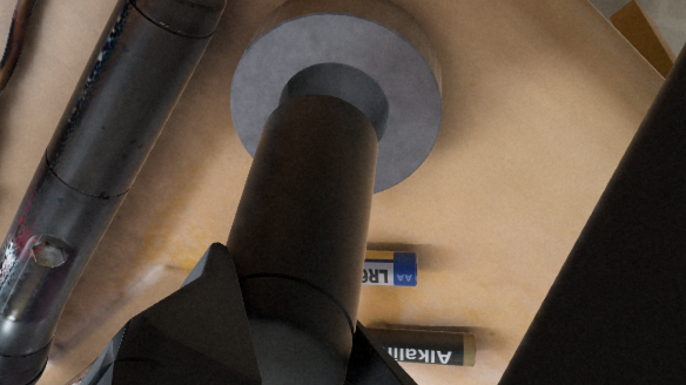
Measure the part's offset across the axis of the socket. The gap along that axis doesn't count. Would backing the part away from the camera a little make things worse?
No
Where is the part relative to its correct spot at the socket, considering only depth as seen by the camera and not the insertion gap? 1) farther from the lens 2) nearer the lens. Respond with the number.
2
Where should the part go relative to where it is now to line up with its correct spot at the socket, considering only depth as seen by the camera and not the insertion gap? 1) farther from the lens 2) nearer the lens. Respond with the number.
1
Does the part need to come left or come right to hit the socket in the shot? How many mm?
Right, 2 mm
